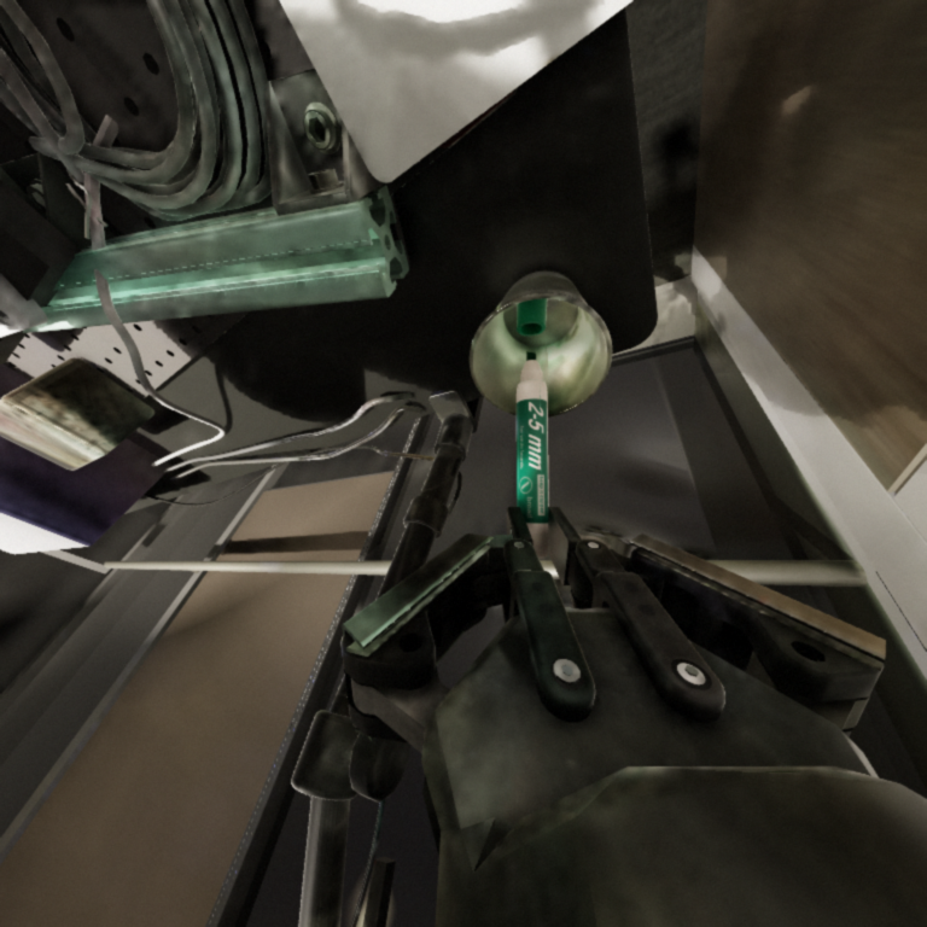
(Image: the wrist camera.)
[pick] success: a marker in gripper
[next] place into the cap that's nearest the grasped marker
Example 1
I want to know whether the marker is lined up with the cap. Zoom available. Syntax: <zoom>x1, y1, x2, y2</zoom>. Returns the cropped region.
<zoom>450, 290, 580, 420</zoom>
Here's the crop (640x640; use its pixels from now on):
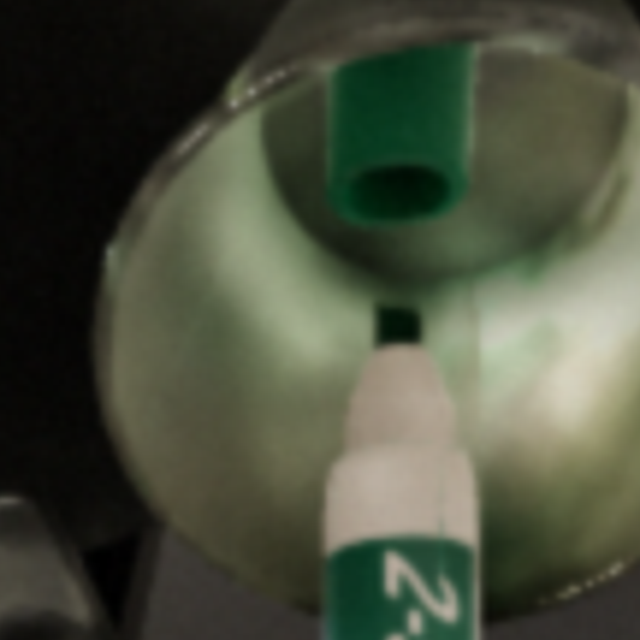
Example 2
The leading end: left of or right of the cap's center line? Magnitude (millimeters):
0.2 mm left
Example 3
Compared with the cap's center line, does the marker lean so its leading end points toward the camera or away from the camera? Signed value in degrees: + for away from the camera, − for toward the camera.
2
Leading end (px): (393, 305)
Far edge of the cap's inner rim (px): (396, 220)
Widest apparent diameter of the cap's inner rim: 108 px
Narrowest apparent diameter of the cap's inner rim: 55 px
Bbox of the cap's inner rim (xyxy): [343, 164, 451, 220]
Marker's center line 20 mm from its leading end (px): (394, 470)
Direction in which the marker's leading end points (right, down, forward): [0.02, -0.99, 0.14]
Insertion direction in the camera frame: [0.04, -0.99, 0.11]
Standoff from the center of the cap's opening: 13.8 mm
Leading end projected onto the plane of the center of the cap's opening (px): (394, 192)
